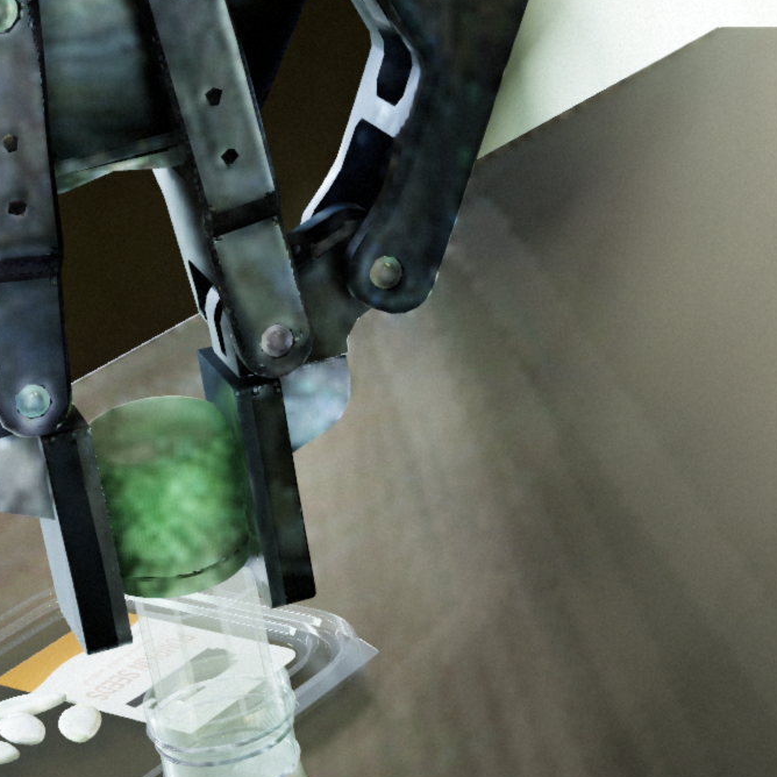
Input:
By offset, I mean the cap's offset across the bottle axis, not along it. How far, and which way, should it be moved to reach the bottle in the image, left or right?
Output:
2.0 mm right
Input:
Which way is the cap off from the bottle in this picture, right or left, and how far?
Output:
Left, 2.0 mm
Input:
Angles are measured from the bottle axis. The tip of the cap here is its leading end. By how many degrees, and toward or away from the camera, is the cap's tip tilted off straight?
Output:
8 degrees, away from the camera.
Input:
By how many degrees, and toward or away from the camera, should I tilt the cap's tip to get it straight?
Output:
8 degrees, toward the camera.
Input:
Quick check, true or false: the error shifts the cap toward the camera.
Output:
False
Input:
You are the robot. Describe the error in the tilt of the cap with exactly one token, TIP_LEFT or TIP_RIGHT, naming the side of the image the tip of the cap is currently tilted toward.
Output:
TIP_LEFT
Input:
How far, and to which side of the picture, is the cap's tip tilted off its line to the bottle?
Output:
2° to the left
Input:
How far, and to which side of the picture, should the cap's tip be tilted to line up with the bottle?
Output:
2° to the right
